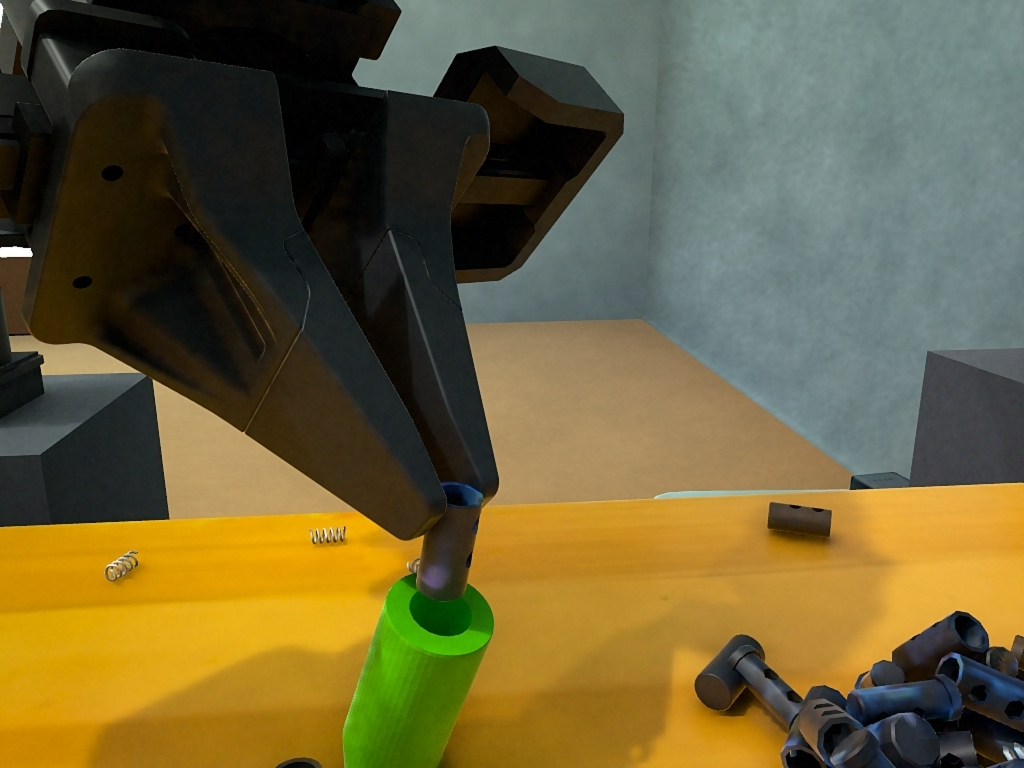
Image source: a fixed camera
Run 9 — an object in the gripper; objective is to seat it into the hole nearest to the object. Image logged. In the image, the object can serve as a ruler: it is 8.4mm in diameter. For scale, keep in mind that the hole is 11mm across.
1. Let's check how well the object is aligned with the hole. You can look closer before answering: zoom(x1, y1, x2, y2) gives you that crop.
zoom(310, 430, 530, 650)
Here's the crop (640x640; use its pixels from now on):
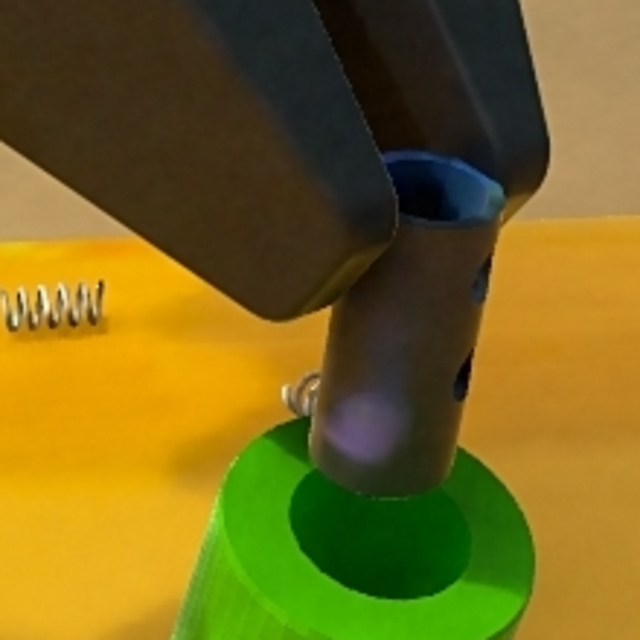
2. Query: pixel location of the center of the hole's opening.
(381, 526)
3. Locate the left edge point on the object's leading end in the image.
(309, 439)
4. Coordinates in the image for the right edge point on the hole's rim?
(470, 559)
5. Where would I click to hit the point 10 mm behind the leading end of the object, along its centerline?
(407, 311)
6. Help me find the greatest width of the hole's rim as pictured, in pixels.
189 px
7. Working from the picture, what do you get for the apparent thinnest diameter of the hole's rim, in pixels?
133 px
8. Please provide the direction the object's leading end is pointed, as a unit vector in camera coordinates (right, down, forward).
[-0.18, 0.92, 0.36]
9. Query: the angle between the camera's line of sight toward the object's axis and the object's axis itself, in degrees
54 degrees
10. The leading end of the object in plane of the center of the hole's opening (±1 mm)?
no
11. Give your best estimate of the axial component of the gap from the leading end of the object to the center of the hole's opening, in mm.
3.8 mm
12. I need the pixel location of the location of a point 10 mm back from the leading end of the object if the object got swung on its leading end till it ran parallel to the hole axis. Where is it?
(427, 326)
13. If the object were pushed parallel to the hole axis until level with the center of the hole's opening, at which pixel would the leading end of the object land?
(362, 504)
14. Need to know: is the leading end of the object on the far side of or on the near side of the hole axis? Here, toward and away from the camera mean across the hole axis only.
far side
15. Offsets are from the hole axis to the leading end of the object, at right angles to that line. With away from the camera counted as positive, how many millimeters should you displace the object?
-1.2 mm
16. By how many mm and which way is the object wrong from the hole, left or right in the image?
1.5 mm left
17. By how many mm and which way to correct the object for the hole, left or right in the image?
1.5 mm right
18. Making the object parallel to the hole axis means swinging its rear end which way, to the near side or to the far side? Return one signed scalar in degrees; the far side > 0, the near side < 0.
-5
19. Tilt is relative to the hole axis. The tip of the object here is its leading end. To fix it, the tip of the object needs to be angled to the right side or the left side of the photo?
It needs to be angled to the left side.
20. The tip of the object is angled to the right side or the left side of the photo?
It is angled to the right side.
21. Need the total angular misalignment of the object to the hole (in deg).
9 degrees
